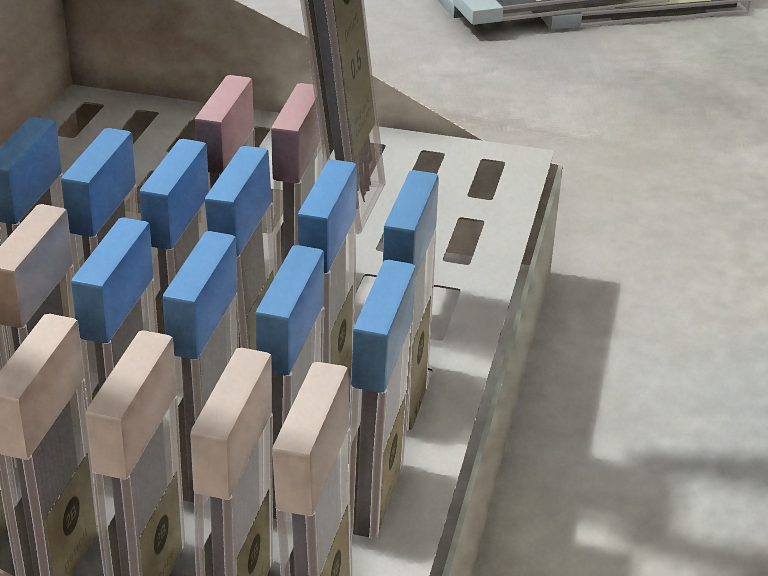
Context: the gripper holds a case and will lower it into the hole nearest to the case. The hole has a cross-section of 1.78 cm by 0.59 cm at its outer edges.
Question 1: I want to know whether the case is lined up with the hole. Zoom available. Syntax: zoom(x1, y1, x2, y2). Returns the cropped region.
zoom(150, 0, 590, 440)
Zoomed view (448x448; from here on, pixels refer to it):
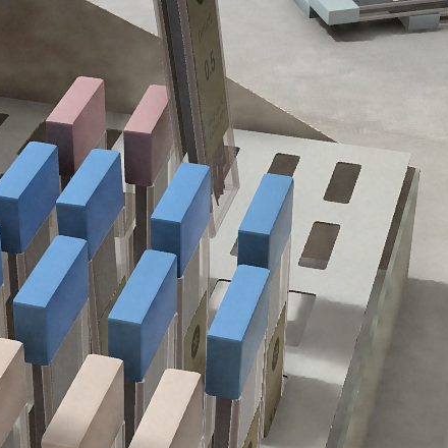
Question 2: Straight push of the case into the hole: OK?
Not yet. Swing the case's tail end 7.2 deg right, pivoting on its bottom. Shift the case 1.6 mm right and 0.6 mm to the near side. Then push it straight in.
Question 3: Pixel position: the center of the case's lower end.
[214, 213]
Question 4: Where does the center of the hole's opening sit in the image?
[221, 305]
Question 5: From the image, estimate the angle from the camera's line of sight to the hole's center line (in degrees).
54.2 deg
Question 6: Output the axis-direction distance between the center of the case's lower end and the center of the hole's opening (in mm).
20.4 mm
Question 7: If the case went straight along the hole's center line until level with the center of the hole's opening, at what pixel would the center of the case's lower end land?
[212, 303]
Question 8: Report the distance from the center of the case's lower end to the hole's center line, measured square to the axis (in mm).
1.7 mm
